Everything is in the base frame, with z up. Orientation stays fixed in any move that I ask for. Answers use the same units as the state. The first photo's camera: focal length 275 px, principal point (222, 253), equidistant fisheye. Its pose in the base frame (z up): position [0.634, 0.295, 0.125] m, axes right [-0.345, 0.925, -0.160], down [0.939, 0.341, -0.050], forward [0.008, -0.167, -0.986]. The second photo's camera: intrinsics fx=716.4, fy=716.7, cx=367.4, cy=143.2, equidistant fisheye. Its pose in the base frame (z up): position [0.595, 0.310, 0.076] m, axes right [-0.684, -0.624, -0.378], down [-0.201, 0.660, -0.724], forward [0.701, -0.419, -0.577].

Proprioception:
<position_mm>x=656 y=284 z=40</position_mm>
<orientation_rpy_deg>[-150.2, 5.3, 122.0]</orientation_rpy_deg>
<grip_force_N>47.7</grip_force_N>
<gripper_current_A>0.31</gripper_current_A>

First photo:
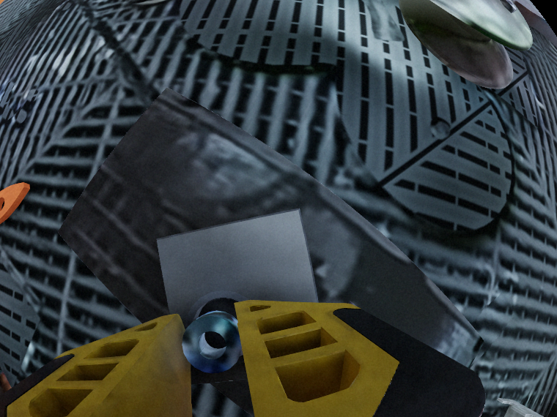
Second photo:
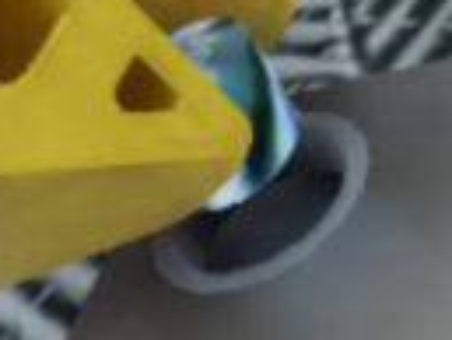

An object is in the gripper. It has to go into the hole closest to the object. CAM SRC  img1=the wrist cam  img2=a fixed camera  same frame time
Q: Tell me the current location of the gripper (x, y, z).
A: x=656 y=284 z=40
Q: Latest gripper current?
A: 0.31 A
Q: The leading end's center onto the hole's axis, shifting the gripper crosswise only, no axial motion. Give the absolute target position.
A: x=654 y=285 z=40
